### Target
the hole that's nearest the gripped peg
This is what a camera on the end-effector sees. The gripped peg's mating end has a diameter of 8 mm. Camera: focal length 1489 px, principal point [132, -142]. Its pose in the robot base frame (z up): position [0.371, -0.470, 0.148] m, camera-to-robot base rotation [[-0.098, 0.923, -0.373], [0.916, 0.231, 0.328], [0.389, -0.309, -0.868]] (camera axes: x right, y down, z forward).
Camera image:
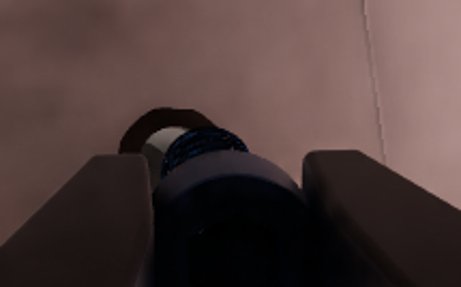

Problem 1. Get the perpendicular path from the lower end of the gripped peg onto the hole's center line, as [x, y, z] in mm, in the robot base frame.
[-2.6, 4.4, 0.0]
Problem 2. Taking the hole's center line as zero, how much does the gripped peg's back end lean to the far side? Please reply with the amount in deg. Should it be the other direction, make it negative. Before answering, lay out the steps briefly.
Leading end at [207, 171]
20 mm back along its center line: [226, 234]
If it were straight, that would be at [322, 137]
The difference has a component of 103.3 px to the near side
At about 11.87 px/mm, that's 103.3 / 11.87 = 8.7 mm
Its back end leans asin(8.7 / 20) = 26° that way, so its leading end points to the far side
=> -26
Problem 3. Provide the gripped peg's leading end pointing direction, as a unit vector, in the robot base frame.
[-0.39, 0.30, -0.87]
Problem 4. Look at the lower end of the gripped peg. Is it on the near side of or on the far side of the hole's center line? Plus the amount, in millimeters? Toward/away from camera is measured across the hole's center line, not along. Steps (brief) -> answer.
Leading end at [207, 171], hole at [178, 172]
Gap along the axis ≈ 16.0 mm
Pushed straight in, it lands at [134, 192]
Its miss has a component of 47.8 px to the near side
Scale that way ≈ 9.43 px/mm
Offset = 47.8 / 9.43 = 5.1 mm
=> 5.1 mm to the near side
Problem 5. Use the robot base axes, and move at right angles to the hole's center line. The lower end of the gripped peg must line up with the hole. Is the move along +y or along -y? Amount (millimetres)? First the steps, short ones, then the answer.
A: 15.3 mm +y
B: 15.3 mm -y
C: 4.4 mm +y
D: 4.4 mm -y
Move toward the bottom of the picture ≈ -0.6 mm, along [0.91, 0.40, 0.00]
Move to the far side ≈ 5.1 mm, along [-0.40, 0.91, 0.00]
y: -0.6 × 0.4 + 5.1 × 0.91 = 4.4 mm
=> C
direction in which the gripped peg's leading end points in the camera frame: [-0.02, -0.02, 1.00]
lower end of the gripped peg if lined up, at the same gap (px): [254, 149]
